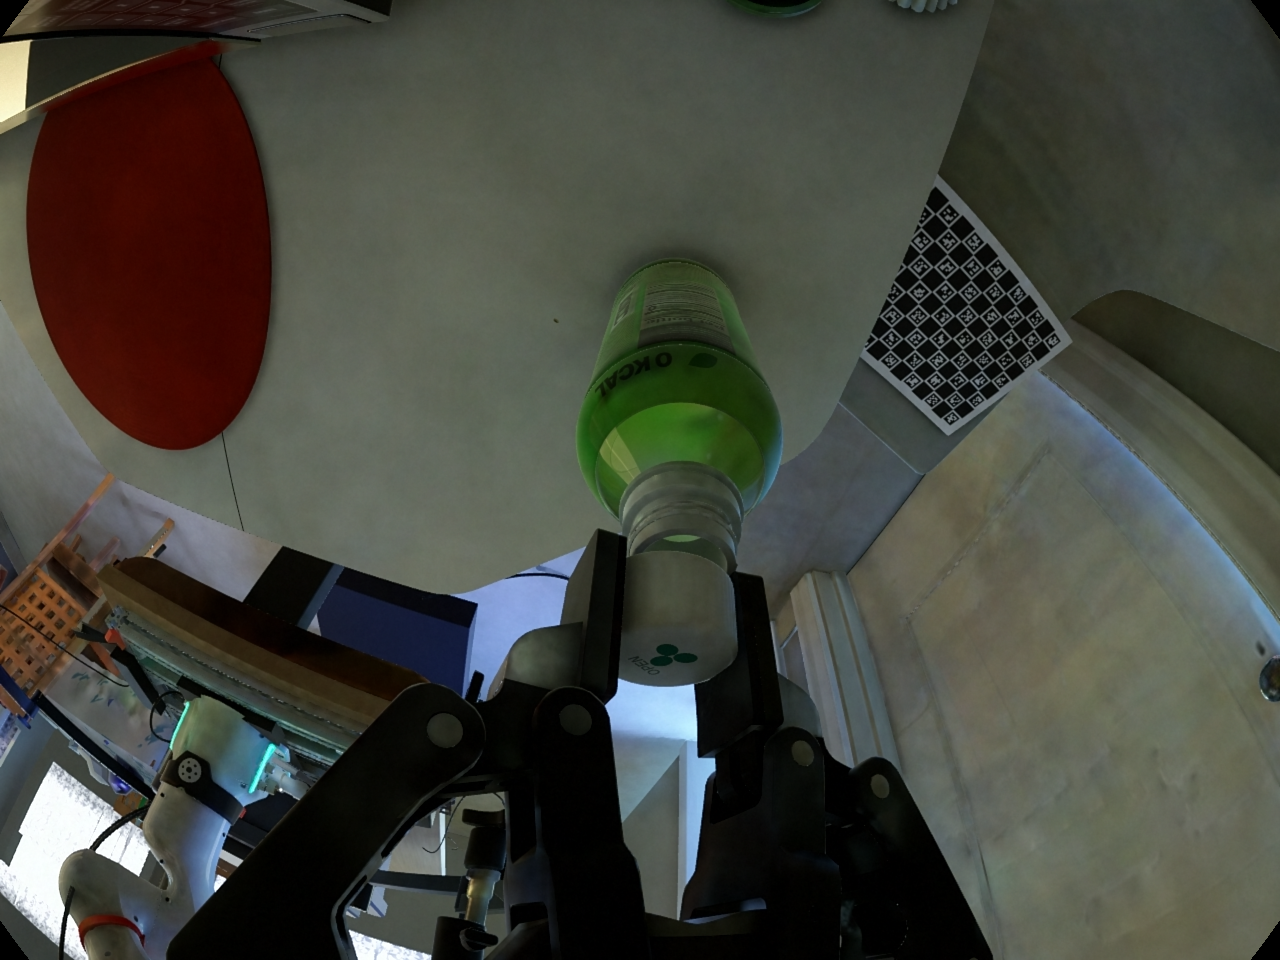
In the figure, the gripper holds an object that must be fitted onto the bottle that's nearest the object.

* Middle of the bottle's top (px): (682, 569)
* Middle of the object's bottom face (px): (665, 590)
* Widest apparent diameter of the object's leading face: 136 px
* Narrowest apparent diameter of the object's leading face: 77 px
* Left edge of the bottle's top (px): (628, 570)
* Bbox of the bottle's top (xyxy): [628, 528, 737, 606]
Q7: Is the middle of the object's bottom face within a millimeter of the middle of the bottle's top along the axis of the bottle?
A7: No
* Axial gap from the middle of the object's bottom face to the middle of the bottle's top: 7 mm
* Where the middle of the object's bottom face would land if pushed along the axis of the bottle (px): (665, 569)
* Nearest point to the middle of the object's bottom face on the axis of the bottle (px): (683, 590)
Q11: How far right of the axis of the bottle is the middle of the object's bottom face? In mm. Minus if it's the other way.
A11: -4
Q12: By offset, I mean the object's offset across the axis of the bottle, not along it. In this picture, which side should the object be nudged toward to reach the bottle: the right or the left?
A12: It should be nudged toward the right.
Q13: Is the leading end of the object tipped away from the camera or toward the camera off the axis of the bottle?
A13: Toward
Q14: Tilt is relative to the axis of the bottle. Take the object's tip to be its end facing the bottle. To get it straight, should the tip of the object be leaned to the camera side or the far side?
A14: Lean it 10° to the far side.
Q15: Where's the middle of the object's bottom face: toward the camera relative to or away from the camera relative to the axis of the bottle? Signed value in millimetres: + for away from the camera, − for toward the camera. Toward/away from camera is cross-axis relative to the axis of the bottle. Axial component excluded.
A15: 0
